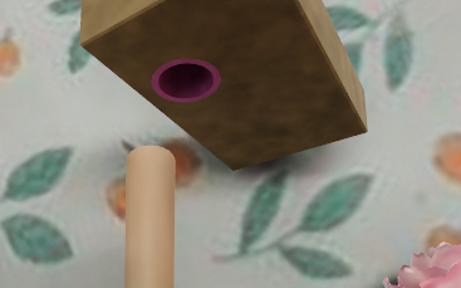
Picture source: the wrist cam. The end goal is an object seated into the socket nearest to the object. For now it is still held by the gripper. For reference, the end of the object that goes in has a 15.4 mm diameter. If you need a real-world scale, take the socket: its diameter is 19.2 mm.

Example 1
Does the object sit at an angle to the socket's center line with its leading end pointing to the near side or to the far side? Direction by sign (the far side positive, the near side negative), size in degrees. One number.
-7.5

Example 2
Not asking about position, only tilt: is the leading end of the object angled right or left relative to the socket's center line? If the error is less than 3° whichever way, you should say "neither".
neither

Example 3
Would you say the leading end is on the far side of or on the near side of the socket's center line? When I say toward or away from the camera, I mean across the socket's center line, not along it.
near side
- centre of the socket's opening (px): (185, 81)
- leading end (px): (151, 148)
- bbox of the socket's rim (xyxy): [158, 63, 213, 98]
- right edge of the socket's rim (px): (213, 81)
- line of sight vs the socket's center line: 54.9°
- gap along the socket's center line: 30.7 mm
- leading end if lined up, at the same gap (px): (186, 164)
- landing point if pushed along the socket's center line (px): (151, 61)
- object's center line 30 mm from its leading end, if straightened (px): (150, 240)
